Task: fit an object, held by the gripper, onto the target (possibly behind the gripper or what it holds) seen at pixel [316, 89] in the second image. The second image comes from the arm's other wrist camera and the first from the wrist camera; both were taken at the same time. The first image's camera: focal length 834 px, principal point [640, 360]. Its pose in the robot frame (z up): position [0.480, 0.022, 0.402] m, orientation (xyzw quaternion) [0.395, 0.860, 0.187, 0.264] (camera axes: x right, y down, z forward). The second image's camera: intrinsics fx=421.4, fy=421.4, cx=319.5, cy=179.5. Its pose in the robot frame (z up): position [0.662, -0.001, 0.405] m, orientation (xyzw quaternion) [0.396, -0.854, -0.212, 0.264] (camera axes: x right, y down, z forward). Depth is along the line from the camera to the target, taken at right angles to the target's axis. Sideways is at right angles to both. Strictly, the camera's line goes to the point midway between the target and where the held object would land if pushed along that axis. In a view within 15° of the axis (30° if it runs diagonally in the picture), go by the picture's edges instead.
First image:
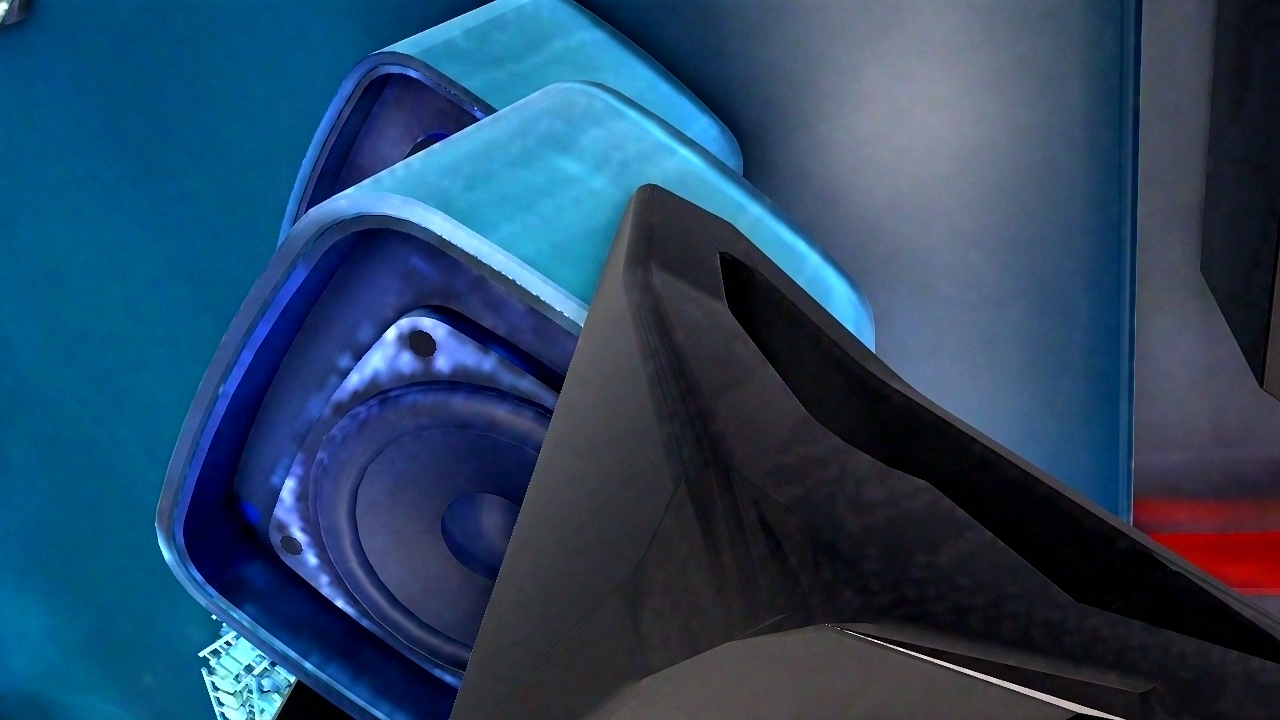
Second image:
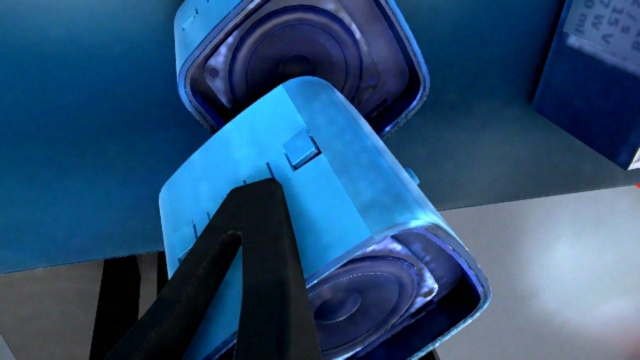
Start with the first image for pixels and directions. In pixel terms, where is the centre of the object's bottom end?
[618, 334]
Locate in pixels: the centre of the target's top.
[454, 283]
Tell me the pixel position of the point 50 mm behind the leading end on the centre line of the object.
[518, 499]
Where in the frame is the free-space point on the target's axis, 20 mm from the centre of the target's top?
[401, 335]
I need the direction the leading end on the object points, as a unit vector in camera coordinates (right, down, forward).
[0.24, -0.45, 0.86]
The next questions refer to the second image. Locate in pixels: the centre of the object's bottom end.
[287, 185]
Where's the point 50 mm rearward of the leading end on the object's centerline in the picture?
[338, 296]
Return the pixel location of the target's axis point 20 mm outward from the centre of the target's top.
[334, 115]
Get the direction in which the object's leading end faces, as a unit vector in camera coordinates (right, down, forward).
[-0.35, -0.63, 0.69]
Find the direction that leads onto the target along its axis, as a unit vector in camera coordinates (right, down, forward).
[-0.28, -0.57, 0.77]
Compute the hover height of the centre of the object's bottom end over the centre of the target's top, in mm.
6.5 mm
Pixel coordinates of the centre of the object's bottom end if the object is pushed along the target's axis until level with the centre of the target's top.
[283, 175]
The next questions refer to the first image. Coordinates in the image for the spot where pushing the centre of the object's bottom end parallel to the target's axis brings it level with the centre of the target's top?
[629, 316]
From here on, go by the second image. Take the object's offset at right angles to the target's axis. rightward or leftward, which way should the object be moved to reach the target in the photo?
rightward
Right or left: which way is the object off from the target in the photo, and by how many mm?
Left, 24.7 mm
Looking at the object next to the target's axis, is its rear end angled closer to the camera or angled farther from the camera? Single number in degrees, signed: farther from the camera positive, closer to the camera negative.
7
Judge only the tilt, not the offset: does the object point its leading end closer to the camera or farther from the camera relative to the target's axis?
Closer
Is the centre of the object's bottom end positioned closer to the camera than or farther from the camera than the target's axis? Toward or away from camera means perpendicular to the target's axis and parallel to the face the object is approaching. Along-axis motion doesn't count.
Farther
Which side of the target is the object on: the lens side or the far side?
the far side
